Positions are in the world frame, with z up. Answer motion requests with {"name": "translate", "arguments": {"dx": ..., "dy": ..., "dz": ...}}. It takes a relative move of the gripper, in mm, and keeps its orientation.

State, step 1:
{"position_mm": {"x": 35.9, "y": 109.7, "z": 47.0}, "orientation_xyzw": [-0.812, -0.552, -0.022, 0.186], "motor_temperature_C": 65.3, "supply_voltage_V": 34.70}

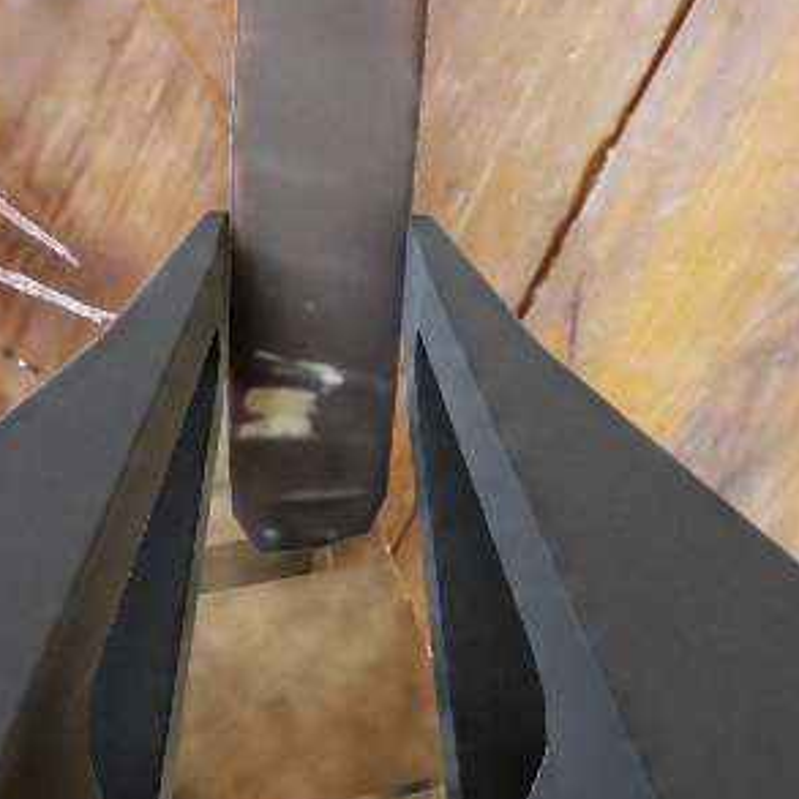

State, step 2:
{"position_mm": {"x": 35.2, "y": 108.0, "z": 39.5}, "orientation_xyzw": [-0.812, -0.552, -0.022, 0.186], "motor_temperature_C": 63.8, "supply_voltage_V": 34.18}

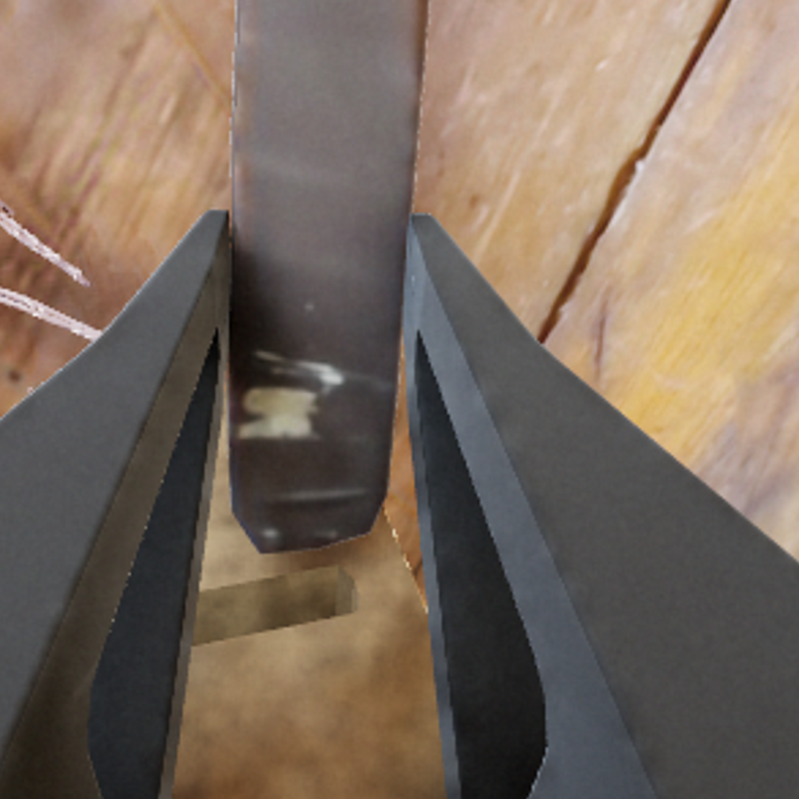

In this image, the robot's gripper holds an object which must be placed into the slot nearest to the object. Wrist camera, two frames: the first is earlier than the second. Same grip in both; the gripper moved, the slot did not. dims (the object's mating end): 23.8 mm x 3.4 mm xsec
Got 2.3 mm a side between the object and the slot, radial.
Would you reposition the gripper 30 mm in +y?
{"name": "translate", "arguments": {"dx": 0.0, "dy": 30.0, "dz": 0.0}}

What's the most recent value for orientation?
[-0.812, -0.552, -0.022, 0.186]
